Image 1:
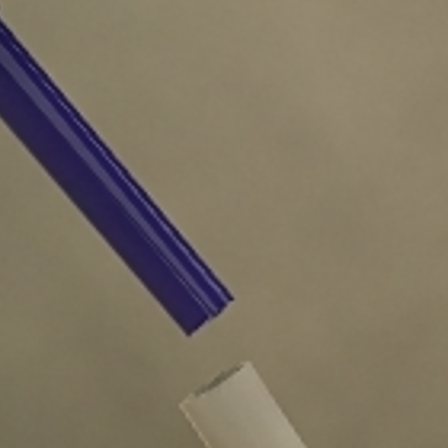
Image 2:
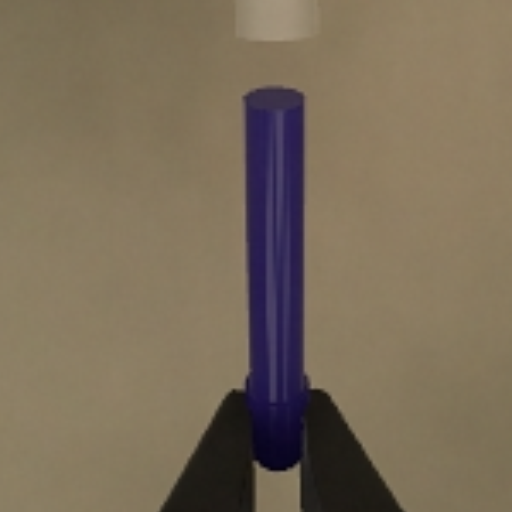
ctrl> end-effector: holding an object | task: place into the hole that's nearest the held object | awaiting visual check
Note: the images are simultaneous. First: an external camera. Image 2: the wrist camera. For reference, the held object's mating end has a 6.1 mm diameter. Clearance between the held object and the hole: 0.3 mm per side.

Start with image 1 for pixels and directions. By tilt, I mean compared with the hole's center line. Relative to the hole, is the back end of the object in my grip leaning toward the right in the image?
No

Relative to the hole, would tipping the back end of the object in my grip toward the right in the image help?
Yes

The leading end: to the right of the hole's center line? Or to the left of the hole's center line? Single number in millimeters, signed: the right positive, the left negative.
3.3

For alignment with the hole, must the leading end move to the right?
No

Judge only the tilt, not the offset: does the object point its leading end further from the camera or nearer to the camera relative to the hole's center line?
Nearer

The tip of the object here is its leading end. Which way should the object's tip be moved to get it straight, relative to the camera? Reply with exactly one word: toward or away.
away

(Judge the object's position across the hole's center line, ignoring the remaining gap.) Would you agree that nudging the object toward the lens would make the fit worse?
Yes

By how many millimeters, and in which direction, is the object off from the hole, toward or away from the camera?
2.2 mm toward the camera
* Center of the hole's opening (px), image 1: (214, 383)
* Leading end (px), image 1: (211, 318)
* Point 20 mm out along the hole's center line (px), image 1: (101, 213)
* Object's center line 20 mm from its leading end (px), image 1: (78, 161)
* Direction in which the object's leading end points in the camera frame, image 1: [0.65, 0.76, 0.05]
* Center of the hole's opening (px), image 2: (276, 33)
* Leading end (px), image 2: (274, 98)
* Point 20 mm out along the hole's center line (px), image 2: (280, 221)
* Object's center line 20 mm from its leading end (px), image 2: (275, 270)
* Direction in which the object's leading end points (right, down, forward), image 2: [0.00, -0.92, -0.40]
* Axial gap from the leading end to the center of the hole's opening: 5.7 mm
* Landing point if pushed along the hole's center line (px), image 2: (273, 40)
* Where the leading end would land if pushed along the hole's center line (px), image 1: (243, 366)

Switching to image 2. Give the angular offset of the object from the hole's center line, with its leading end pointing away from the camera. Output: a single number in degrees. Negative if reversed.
-9

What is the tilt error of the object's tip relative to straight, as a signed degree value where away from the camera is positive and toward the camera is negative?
-9°

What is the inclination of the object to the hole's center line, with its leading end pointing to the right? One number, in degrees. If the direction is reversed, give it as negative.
1
